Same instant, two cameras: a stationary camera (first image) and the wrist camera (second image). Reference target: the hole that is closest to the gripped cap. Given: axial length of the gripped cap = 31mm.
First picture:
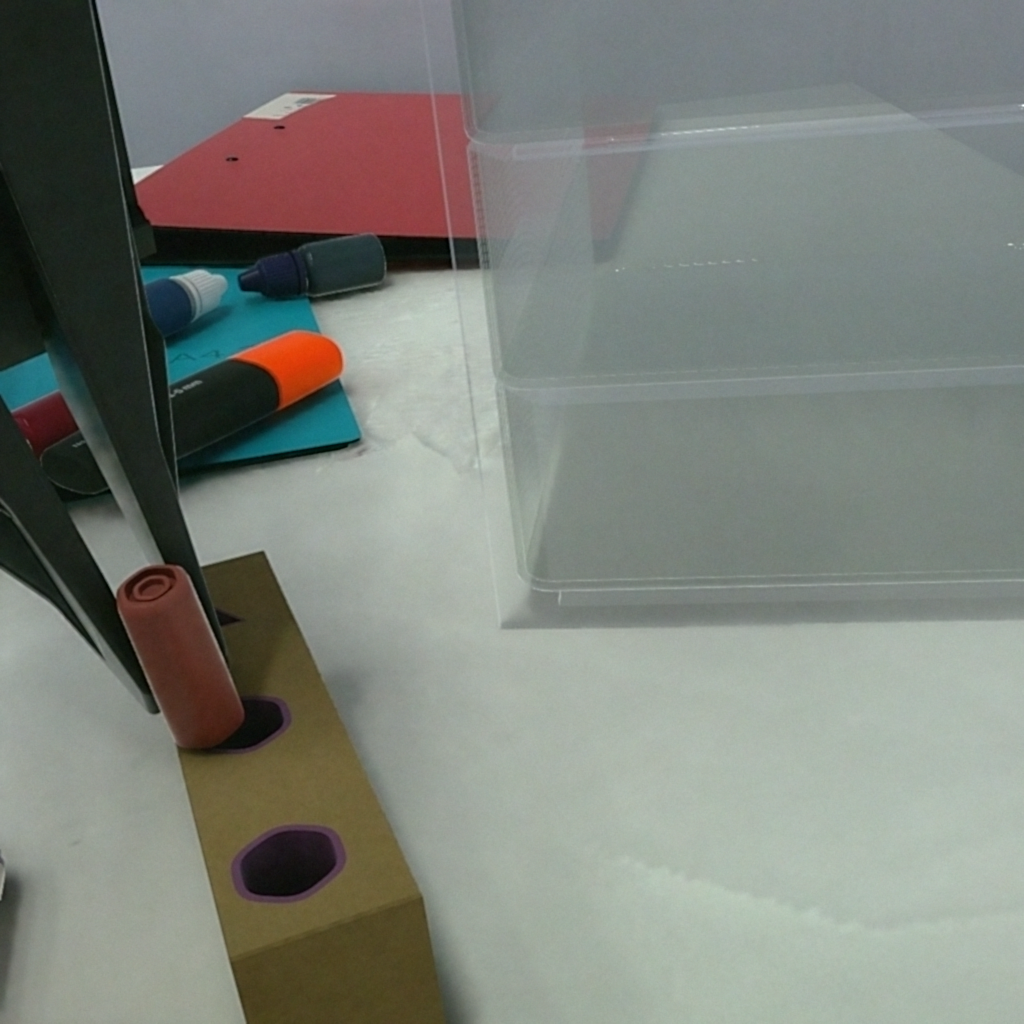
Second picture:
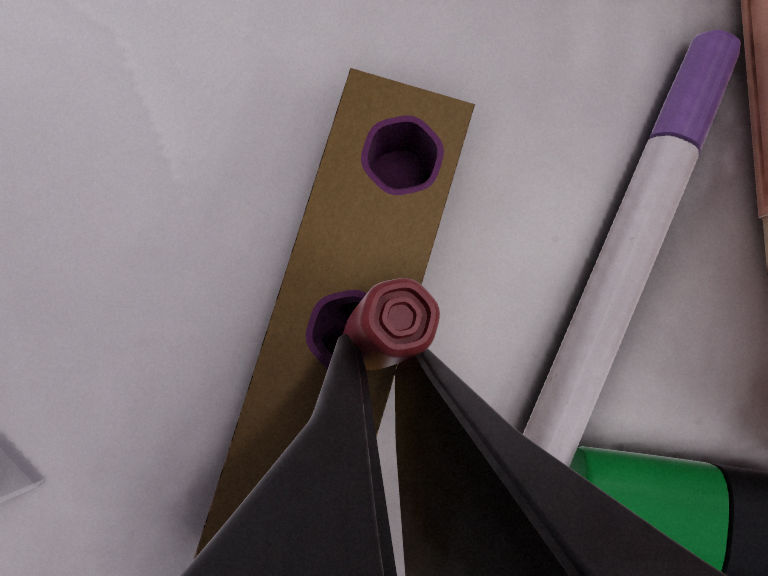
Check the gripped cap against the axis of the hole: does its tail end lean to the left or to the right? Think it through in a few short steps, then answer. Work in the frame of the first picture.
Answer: Leading end at (208,722)
30 mm back along its center line: (151,587)
If it were straight, that would be at (168,567)
The difference has a component of 21.0 px to the left
At about 6.66 px/mm, that's 21.0 / 6.66 = 3.2 mm
Its tail end leans asin(3.2 / 30) = 6° that way, so its leading end points to the right
Answer: left

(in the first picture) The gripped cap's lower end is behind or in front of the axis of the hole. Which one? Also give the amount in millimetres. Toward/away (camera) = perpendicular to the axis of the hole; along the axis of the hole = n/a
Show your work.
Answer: Leading end at (208,722), hole at (242,724)
Gap along the axis ≈ 2.4 mm
Pushed straight in, it lands at (211,734)
Its miss has a component of 1.5 px toward the viewer
Scale that way ≈ 3.31 px/mm
Offset = 1.5 / 3.31 = 0.5 mm
Answer: in front, 0.5 mm

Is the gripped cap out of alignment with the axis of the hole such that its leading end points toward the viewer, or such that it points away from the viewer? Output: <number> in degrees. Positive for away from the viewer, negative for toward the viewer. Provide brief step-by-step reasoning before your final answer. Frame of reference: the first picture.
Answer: If it were straight, the gripped cap would be seen about 57° from end-on
It's seen about 49° from end-on
Its tail end leans 57 - 49 = 8° toward the viewer, so its leading end points away from the viewer
Answer: 8

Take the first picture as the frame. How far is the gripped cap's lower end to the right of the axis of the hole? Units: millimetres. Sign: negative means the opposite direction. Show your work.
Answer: Leading end at (208,722), hole at (242,724)
Gap along the axis ≈ 2.4 mm
Pushed straight in, it lands at (211,734)
Its miss has a component of 32.3 px to the left
Scale that way ≈ 6.1 px/mm
Offset = 32.3 / 6.1 = 5.3 mm
Answer: -5.3
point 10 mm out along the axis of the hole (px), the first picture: (230,675)
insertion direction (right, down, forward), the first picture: [0.10, 0.89, 0.45]
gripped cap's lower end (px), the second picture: (374,338)
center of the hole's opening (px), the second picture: (348,331)
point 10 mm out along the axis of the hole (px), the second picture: (345,331)
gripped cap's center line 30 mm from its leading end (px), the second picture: (401,316)
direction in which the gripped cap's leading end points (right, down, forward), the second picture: [-0.15, 0.19, 0.97]
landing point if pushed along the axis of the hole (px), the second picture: (374,338)
